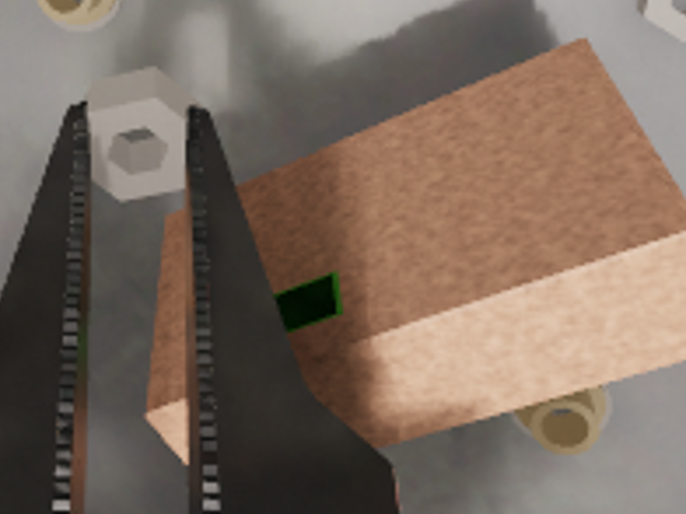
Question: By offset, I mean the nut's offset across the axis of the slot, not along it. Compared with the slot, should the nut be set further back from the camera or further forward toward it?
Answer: Further back
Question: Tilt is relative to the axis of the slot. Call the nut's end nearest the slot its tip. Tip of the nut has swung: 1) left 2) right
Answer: 2
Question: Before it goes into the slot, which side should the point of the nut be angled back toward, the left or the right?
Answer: It should be angled back toward the left.
